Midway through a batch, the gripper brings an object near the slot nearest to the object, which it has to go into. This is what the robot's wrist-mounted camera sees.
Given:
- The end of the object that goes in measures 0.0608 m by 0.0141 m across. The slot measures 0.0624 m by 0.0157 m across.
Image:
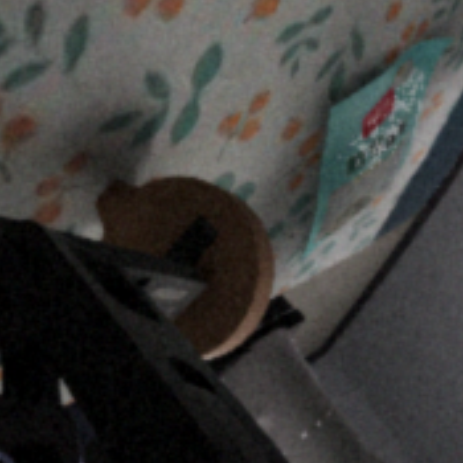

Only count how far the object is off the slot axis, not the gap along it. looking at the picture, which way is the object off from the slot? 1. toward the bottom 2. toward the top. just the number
1

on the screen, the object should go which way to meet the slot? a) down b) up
b

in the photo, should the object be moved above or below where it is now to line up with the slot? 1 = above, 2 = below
1

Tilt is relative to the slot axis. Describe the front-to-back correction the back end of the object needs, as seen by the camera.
Leaning away from the camera
